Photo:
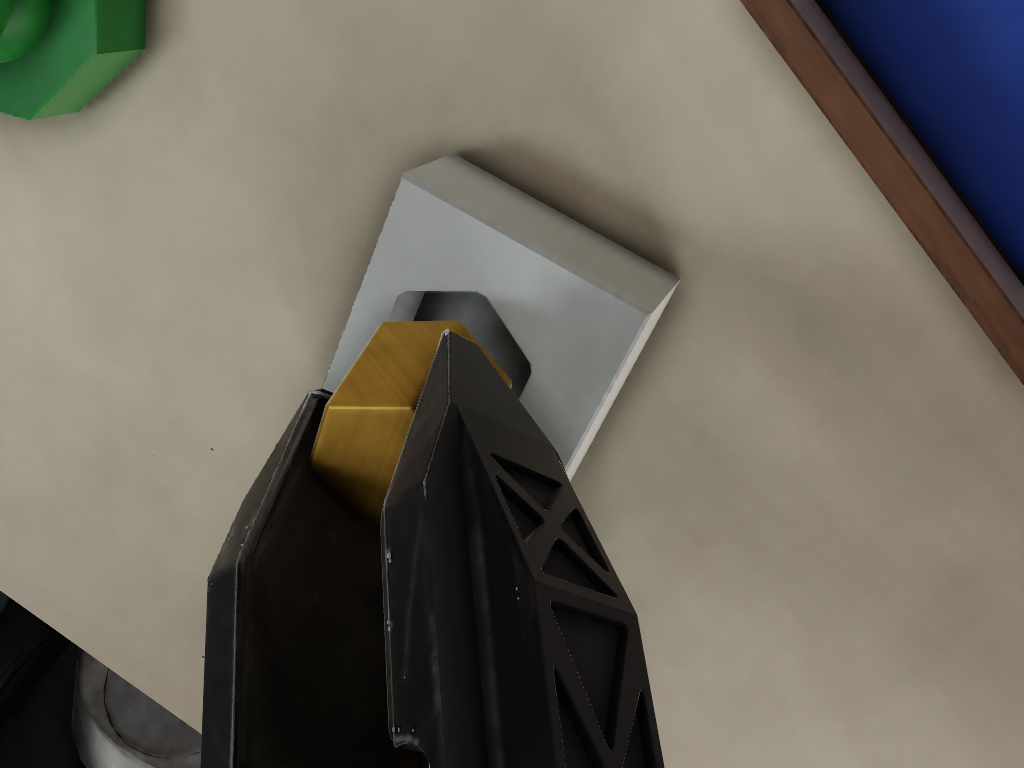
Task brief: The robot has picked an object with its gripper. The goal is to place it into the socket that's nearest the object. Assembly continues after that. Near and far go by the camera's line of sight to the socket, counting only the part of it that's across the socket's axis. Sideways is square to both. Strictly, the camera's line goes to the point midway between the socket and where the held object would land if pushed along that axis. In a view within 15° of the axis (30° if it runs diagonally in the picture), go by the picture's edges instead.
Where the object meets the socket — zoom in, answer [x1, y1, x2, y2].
[320, 240, 600, 520]
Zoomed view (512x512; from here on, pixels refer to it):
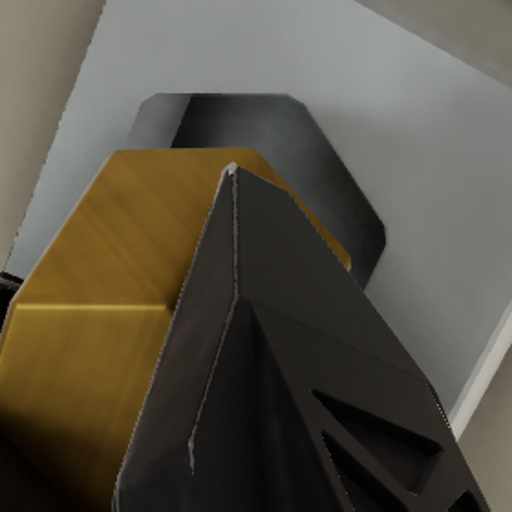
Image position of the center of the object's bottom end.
[213, 254]
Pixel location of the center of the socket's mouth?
[237, 229]
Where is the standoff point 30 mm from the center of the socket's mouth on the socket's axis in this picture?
[53, 380]
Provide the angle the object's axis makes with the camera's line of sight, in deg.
40.3
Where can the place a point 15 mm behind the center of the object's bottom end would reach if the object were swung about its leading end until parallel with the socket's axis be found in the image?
[125, 326]
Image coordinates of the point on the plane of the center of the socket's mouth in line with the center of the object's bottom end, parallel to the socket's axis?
[238, 233]
